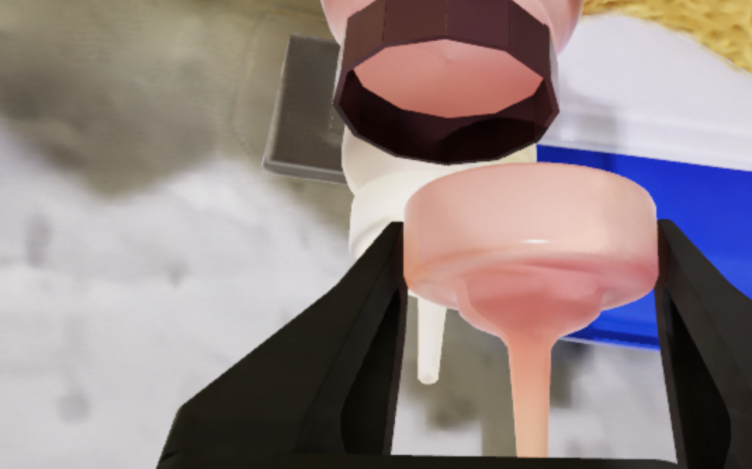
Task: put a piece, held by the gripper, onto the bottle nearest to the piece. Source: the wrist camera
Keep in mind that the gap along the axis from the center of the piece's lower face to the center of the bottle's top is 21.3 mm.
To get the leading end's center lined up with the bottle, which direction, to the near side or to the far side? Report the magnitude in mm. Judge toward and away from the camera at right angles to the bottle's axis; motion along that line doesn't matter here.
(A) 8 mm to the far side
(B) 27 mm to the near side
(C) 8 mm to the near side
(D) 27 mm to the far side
C
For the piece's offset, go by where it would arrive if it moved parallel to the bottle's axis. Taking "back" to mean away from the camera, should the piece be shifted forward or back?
forward
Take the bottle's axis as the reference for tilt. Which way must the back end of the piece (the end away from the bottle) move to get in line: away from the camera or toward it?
Toward it
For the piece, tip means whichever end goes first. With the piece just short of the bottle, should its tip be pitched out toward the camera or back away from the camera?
Back away from the camera
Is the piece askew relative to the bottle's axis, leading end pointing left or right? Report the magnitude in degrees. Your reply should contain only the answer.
0.7 deg left
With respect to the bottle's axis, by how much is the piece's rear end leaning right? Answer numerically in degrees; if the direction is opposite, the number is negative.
0.7
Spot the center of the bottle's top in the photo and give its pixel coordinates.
(445, 109)
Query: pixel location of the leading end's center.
(528, 211)
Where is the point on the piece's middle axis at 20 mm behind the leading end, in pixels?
(529, 302)
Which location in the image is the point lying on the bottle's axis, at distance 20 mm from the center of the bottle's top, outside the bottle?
(442, 187)
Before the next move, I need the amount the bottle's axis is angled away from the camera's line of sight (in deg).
55.2
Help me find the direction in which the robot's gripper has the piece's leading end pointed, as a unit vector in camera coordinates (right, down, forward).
[0.02, -0.92, 0.38]
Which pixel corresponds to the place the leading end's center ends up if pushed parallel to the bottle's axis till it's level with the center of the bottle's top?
(527, 129)
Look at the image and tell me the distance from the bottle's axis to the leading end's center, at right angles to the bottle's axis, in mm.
20
